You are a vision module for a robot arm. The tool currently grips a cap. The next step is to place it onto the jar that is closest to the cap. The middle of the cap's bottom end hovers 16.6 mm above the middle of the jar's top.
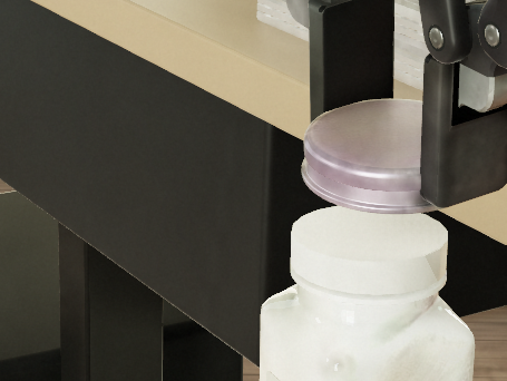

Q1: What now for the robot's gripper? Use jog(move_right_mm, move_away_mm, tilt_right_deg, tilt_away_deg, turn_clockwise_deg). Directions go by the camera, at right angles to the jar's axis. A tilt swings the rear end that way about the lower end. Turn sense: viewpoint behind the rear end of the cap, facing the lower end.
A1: jog(-5.2, 3.1, 2, 6, 0)
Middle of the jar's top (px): [369, 231]
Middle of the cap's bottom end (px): [393, 173]
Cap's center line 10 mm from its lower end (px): [393, 136]
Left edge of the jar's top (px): [290, 228]
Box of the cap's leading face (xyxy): [301, 134, 486, 216]
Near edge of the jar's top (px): [367, 261]
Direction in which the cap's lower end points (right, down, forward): [0.06, 0.88, 0.47]
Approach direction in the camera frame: [0.01, 0.92, 0.38]
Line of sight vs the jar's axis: 68 deg
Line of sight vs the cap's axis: 64 deg
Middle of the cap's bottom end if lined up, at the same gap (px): [372, 168]
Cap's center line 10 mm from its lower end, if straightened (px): [395, 134]
